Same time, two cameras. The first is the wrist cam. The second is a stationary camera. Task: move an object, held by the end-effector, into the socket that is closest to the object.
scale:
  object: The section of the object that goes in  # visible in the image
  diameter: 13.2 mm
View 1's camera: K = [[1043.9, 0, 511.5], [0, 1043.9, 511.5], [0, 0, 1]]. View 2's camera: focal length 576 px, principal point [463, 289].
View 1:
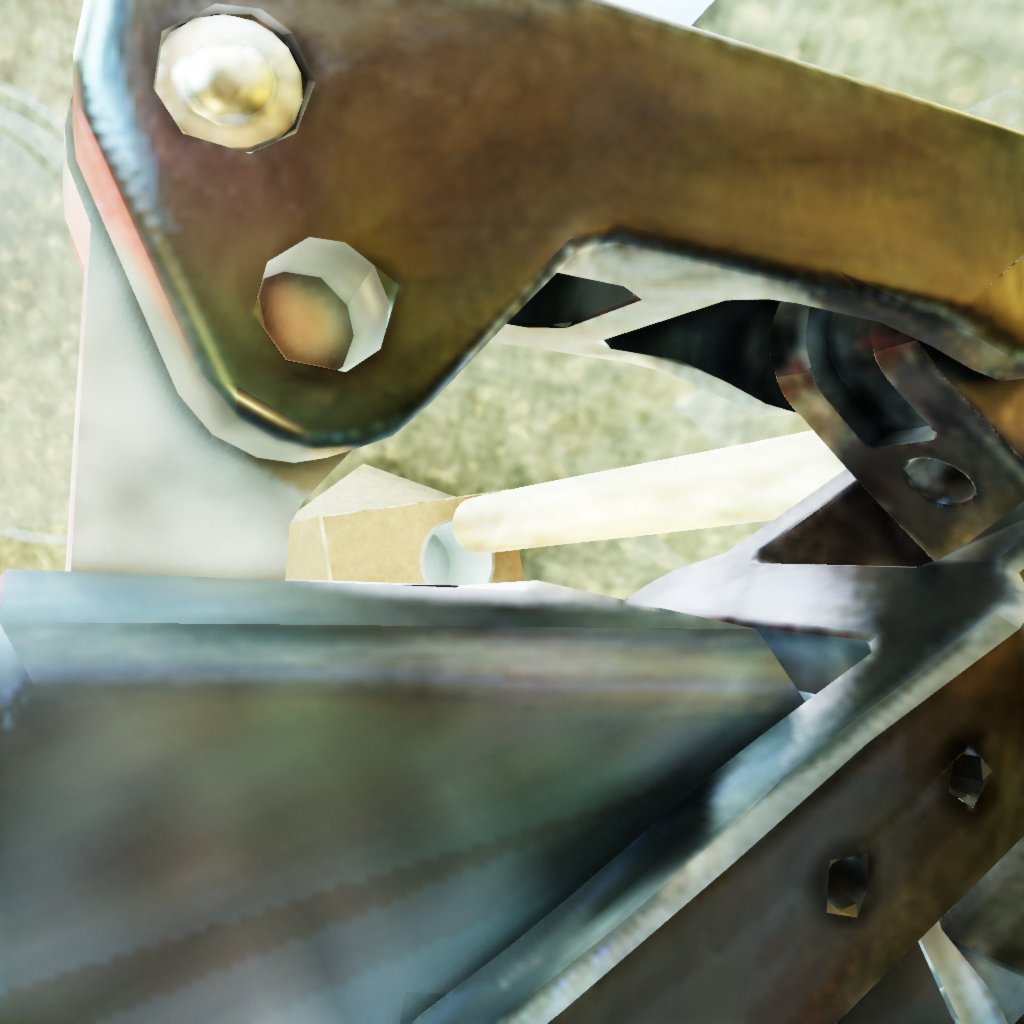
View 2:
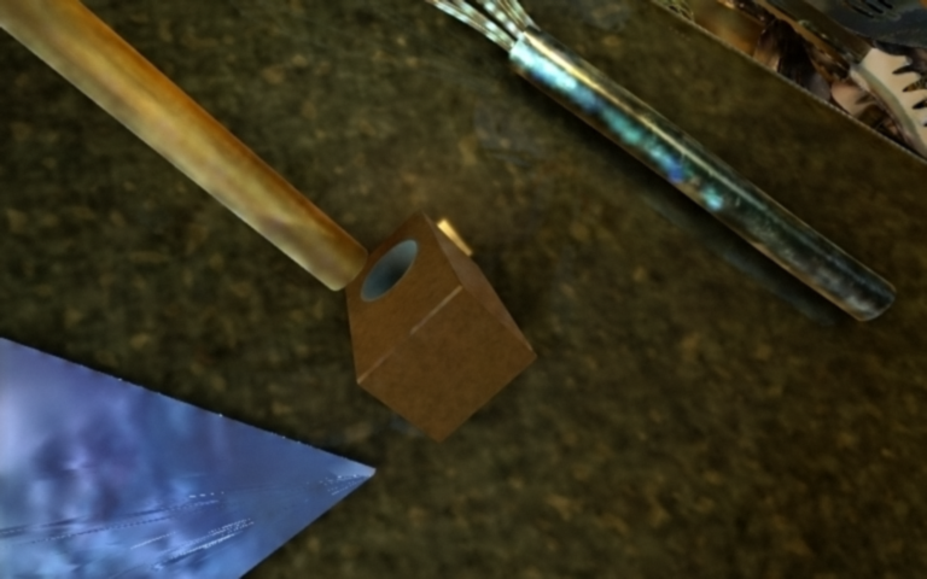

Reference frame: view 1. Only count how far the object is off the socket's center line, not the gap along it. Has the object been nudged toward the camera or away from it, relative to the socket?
Away from it
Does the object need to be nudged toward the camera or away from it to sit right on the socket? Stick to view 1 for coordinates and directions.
Toward it
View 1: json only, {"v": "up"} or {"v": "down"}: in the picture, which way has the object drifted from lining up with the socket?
{"v": "up"}
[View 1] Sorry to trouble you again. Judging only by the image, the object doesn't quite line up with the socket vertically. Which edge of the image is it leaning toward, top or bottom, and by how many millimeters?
Top, 7.5 mm
